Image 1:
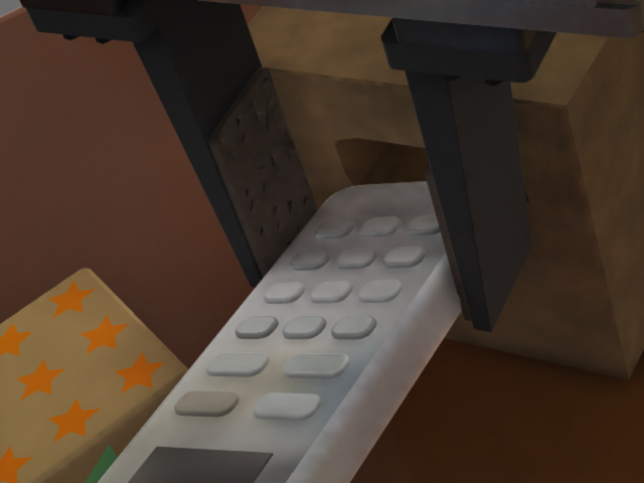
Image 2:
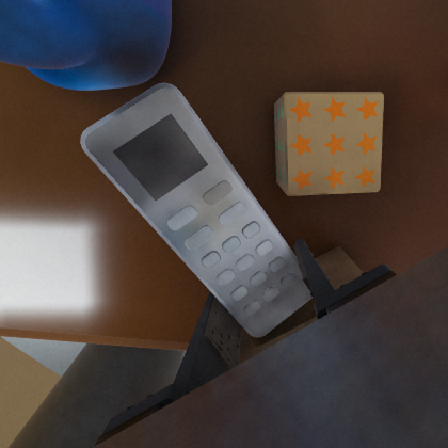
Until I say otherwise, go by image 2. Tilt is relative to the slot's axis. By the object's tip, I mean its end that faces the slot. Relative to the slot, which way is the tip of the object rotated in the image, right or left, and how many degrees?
Right, 7 degrees

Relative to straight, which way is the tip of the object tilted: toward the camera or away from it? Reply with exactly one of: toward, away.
away

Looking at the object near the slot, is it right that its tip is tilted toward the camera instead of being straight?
No

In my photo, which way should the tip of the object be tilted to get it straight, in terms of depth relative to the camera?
Toward the camera

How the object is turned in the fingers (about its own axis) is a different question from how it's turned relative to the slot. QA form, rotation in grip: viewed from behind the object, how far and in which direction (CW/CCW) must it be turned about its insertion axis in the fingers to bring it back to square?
12° CW

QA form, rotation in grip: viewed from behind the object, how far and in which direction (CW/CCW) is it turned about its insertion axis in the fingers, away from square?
12° CCW

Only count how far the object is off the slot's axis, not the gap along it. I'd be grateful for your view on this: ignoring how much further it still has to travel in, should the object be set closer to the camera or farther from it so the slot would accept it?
closer

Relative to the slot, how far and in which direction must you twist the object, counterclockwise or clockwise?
Twist it 9° clockwise.

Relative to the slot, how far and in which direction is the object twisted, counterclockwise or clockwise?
It's twisted 9° counterclockwise.

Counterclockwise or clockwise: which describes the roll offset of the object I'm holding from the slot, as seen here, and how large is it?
Counterclockwise, 9°.
